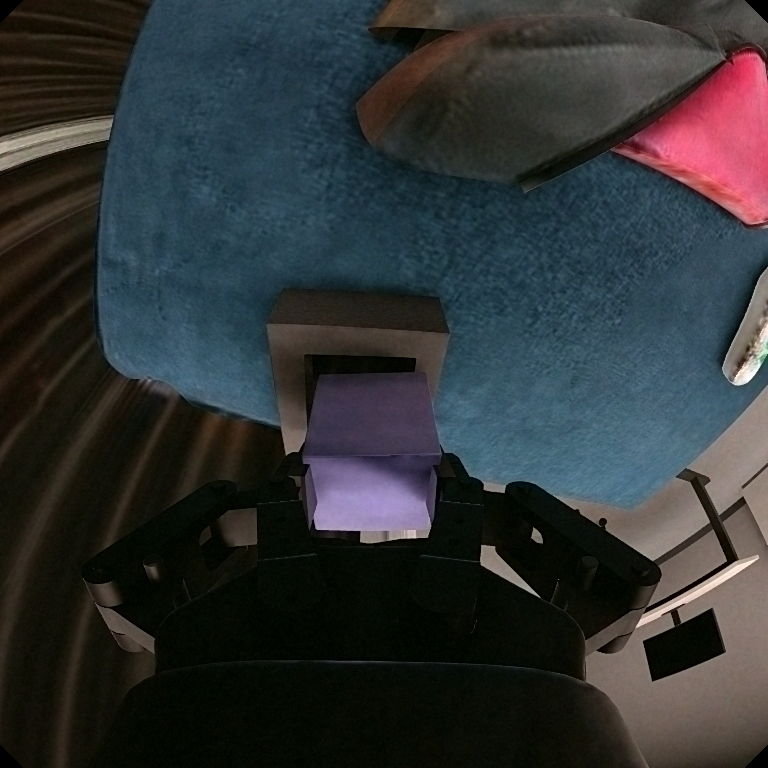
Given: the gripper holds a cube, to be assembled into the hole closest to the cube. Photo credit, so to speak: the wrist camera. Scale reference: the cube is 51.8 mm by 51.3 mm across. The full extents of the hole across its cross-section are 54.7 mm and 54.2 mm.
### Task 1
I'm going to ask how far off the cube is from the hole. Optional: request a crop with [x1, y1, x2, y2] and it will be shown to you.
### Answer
[270, 320, 490, 540]
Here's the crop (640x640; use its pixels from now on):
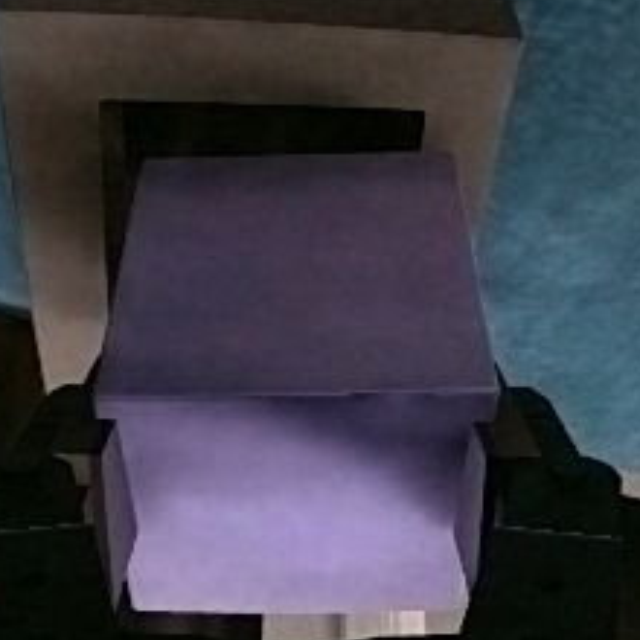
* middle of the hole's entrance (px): (252, 225)
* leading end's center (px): (296, 273)
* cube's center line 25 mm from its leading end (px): (294, 378)
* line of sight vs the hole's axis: 43°
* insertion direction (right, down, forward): [-0.02, -0.65, 0.76]
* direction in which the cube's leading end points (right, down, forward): [-0.01, -0.59, 0.81]
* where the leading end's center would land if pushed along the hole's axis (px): (296, 240)

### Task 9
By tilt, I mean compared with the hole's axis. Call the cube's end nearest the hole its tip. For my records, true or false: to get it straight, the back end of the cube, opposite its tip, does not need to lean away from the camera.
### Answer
False

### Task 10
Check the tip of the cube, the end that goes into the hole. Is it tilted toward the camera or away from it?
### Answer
Away from it

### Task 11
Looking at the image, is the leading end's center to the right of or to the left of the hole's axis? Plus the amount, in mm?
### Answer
7.9 mm right

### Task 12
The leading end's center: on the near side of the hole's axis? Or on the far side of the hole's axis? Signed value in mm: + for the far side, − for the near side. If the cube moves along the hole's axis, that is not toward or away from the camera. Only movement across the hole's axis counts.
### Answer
+3.3

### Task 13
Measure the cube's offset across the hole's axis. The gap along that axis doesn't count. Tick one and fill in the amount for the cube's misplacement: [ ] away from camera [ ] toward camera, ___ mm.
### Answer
Away from camera, 3.3 mm

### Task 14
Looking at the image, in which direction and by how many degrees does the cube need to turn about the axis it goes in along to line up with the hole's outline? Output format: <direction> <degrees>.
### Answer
clockwise 4

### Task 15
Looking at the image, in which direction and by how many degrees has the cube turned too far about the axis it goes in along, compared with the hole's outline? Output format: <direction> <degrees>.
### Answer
counterclockwise 4
